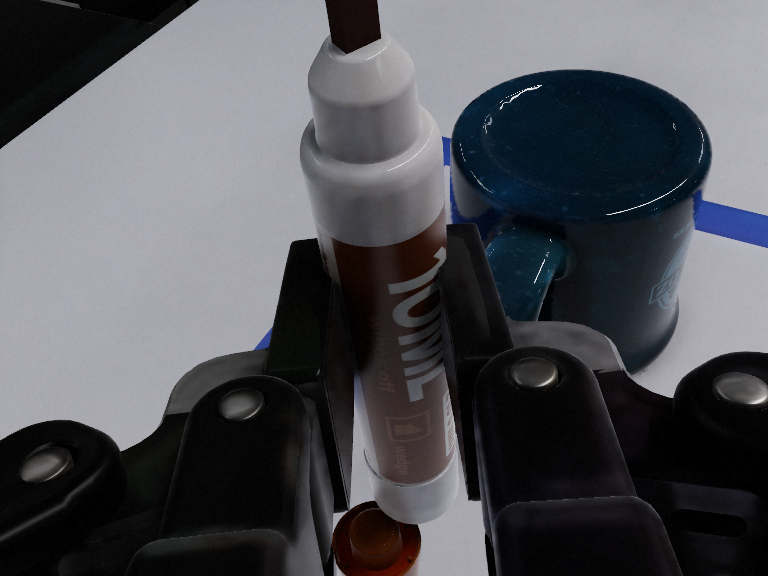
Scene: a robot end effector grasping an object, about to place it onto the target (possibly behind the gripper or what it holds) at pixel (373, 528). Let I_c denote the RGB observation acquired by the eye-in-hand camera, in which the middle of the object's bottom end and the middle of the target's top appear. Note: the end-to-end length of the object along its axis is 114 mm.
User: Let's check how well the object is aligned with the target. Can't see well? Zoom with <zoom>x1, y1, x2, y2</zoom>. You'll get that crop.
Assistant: <zoom>280, 326, 530, 576</zoom>
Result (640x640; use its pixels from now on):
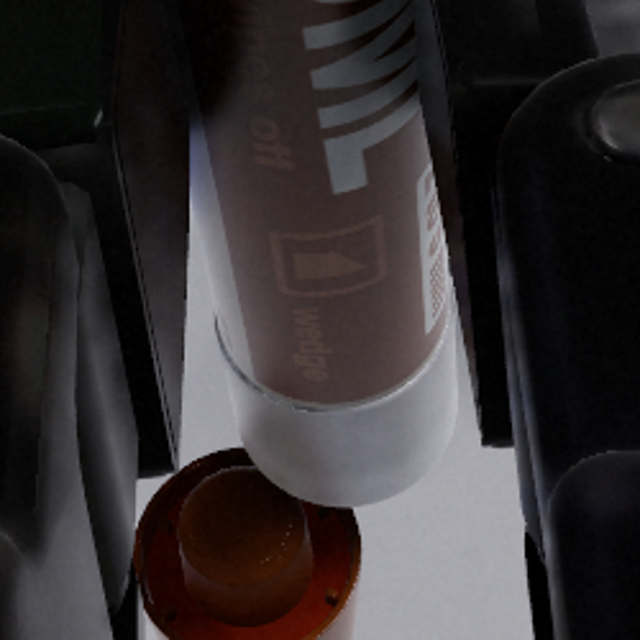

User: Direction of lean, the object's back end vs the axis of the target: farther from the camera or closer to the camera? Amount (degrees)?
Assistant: closer, 4°

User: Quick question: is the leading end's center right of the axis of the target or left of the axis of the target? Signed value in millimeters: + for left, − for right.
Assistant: -9.7

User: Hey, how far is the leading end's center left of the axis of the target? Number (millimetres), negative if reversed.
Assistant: -9.7

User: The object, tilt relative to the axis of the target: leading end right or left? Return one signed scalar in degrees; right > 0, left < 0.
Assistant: 1

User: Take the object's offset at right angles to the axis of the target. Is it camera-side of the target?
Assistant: No.

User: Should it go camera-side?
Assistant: Yes.
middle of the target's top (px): (240, 518)
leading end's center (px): (346, 403)
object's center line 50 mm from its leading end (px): (297, 35)
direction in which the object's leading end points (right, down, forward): [0.09, 0.64, 0.76]

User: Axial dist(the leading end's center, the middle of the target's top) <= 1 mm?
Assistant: no
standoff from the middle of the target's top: 3.8 mm
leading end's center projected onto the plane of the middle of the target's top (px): (348, 427)
